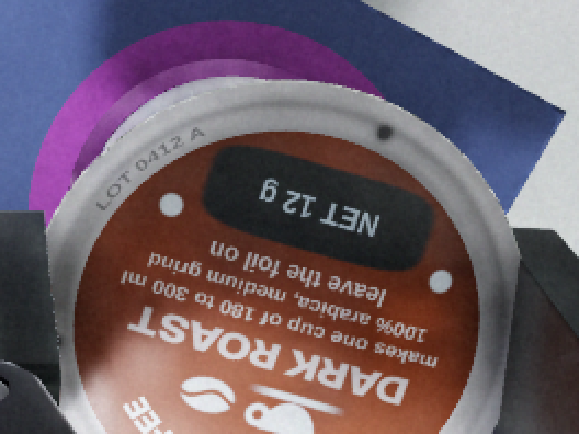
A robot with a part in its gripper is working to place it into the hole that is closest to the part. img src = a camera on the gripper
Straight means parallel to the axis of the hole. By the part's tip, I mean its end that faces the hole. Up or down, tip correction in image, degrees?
Down 15°

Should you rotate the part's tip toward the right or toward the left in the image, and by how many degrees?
Toward the right, 6°

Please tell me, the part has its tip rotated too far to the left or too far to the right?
Too far to the left.

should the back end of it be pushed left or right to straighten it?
left
